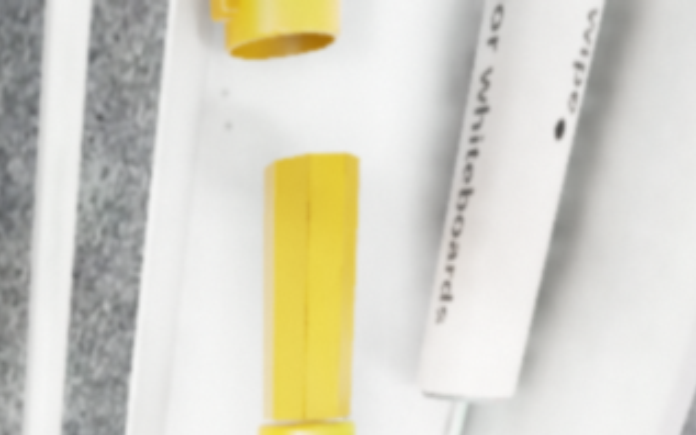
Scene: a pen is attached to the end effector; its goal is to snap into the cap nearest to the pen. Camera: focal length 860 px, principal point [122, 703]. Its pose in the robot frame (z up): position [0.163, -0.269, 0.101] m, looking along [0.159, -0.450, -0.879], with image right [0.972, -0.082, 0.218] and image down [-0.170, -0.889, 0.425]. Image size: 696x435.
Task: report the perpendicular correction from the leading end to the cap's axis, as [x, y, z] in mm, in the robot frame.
[-3.3, 0.0, -3.2]

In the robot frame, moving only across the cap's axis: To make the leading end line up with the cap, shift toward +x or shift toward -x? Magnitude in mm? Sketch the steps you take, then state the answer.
Move to the right ≈ -4.3 mm, along [0.92, 0.00, 0.39]
Move away from the viewer ≈ 1.7 mm, along [0.39, 0.00, -0.92]
x: -4.3 × 0.92 + 1.7 × 0.39 = -3.3 mm
Answer: 3.3 mm -x

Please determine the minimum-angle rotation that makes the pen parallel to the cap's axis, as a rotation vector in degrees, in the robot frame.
[5, 0, 3]

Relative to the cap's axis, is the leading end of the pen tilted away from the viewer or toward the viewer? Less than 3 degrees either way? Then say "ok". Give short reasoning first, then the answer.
If it were straight, the pen would be seen about 86° from end-on
It's seen about 80° from end-on
Its back end leans 86 - 80 = 6° toward the viewer, so its leading end points away from the viewer
Answer: away

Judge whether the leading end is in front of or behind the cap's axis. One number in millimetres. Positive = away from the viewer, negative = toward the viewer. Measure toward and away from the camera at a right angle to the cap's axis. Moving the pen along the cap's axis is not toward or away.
-1.7
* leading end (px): [311, 163]
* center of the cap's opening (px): [282, 46]
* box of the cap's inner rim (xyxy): [229, 33, 335, 58]
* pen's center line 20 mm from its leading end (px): [308, 312]
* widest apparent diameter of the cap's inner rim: 107 px
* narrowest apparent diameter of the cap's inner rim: 21 px
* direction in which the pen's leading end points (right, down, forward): [-0.05, -0.93, -0.36]
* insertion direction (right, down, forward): [-0.08, -0.89, -0.45]
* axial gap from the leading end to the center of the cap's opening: 14.7 mm
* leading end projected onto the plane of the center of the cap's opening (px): [313, 39]
